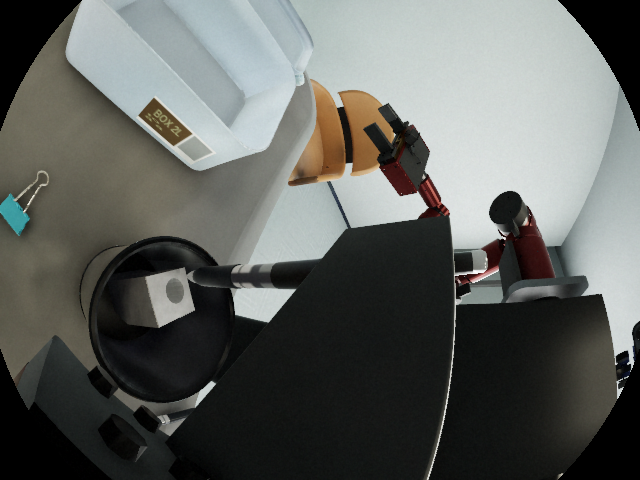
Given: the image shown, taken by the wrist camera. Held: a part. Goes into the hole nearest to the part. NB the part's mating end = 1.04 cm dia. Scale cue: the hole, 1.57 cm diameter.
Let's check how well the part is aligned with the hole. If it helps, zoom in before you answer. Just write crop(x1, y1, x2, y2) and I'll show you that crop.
crop(140, 220, 240, 320)
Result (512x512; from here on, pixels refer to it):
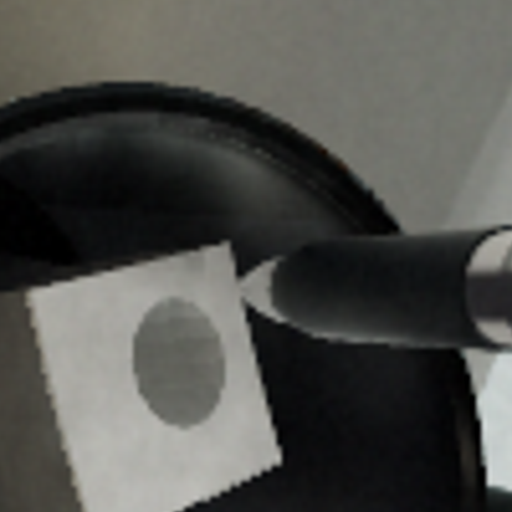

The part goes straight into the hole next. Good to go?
Not yet. Swing the part's tail end 4 degrees toward the top of the picture and 20 degrees to the far side, pivoting on its leading end. Move the part 8 mm toward the bottom of the picture and 4 mm to the near side. Then slide it straight in.
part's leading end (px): (247, 288)
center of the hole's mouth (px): (180, 362)
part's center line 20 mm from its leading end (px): (327, 289)
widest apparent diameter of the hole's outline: 131 px
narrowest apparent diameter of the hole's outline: 91 px
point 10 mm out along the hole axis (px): (234, 358)
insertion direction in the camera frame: [-0.97, 0.17, 0.20]
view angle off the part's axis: 26 degrees
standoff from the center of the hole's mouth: 10 mm
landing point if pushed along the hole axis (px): (192, 295)
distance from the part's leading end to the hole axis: 9 mm
